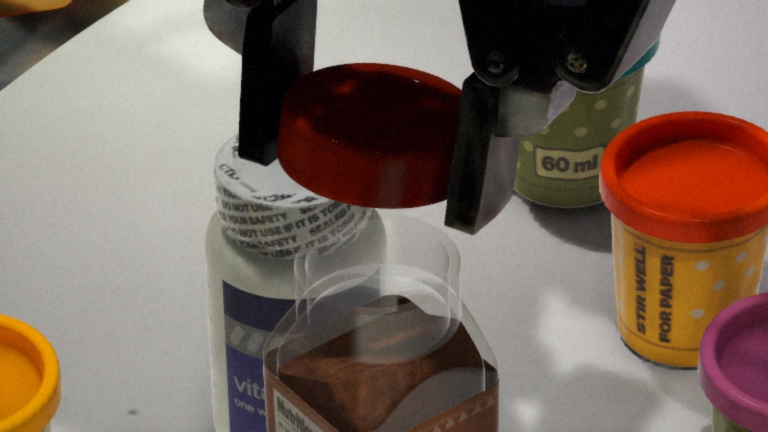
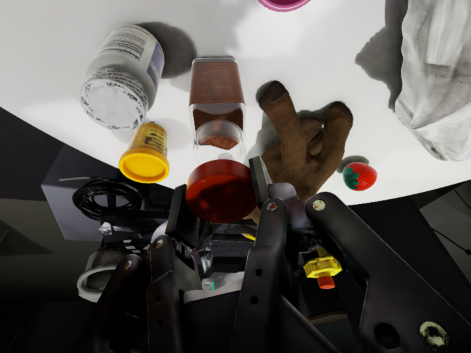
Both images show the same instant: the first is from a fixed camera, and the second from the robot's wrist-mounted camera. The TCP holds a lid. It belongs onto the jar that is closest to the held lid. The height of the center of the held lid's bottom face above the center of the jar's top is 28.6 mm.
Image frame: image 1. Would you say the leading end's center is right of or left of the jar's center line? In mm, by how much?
0 mm
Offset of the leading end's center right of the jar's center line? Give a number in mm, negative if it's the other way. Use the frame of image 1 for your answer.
0
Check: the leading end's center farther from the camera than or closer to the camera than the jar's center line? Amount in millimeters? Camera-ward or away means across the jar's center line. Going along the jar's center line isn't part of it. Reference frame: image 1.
0 mm
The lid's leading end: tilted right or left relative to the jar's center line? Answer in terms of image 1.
left
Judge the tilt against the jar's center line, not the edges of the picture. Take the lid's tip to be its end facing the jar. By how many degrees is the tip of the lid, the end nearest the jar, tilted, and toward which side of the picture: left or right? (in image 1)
7° to the left
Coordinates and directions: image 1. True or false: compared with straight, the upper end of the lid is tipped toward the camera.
False
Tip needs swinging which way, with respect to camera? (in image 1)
Away from the camera.
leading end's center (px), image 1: [376, 160]
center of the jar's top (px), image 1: [377, 261]
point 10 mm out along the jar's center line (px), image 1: [376, 226]
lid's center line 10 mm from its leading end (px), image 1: [380, 121]
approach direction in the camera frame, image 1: [0.02, 0.80, 0.60]
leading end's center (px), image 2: [222, 186]
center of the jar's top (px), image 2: [219, 154]
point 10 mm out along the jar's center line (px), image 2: [220, 164]
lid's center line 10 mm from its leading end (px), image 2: [222, 197]
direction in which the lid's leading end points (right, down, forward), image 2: [-0.06, -0.67, 0.74]
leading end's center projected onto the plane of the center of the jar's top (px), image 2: [220, 153]
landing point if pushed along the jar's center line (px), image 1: [379, 262]
